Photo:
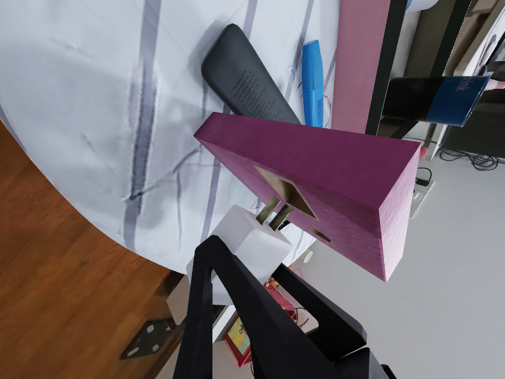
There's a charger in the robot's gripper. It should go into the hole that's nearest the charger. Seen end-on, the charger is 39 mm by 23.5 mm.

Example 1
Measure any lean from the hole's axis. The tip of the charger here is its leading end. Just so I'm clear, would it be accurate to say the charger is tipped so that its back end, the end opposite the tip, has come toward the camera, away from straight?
No
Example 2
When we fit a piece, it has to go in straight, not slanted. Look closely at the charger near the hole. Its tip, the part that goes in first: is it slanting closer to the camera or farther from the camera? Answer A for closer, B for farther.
A
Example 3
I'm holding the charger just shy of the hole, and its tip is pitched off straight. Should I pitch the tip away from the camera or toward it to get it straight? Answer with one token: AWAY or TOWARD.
AWAY
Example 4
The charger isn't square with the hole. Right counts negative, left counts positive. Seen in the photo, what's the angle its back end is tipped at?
2°
